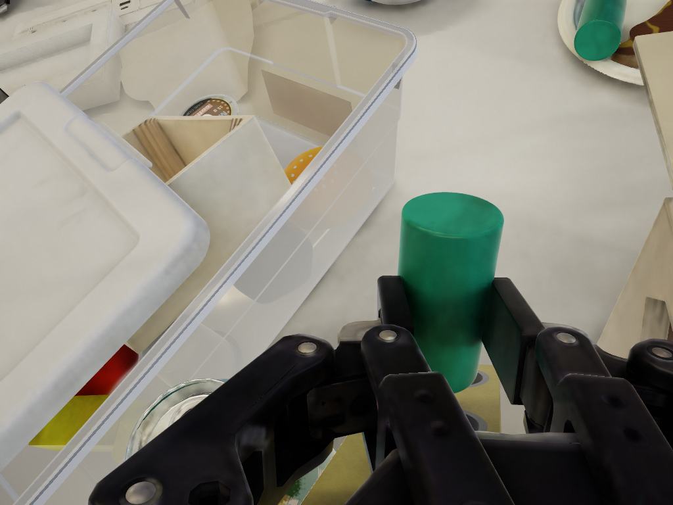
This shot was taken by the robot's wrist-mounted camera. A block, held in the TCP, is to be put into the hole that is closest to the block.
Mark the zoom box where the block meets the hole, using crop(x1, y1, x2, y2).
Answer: crop(240, 115, 630, 505)
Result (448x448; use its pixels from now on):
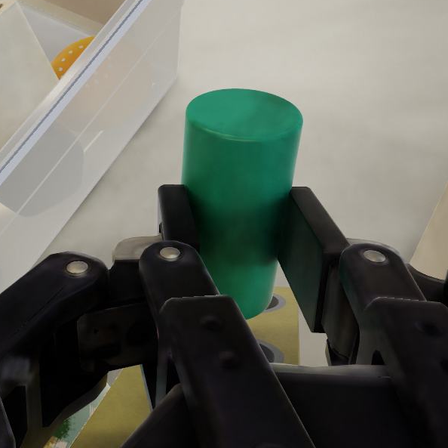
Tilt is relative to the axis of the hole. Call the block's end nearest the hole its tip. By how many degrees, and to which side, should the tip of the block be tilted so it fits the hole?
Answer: 5.7° to the right
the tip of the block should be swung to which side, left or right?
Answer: right
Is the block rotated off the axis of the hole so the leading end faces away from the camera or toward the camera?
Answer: Away
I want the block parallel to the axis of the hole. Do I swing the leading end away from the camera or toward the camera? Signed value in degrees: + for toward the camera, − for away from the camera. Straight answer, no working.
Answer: 27.0
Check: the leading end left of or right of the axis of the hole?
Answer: Right
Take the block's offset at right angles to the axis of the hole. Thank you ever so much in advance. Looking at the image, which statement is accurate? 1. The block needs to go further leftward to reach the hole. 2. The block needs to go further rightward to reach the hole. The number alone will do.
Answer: 1
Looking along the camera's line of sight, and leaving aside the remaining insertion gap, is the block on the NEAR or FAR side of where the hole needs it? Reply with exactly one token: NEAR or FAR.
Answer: FAR
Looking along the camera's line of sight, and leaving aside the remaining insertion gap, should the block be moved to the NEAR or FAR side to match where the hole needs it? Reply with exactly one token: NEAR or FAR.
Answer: NEAR
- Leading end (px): (222, 287)
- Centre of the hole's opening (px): (222, 354)
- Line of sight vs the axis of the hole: 69.2 deg
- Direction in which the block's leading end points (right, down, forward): [0.01, 0.86, 0.51]
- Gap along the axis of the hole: 18.5 mm
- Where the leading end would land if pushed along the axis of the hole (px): (224, 347)
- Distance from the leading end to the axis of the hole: 5.4 mm
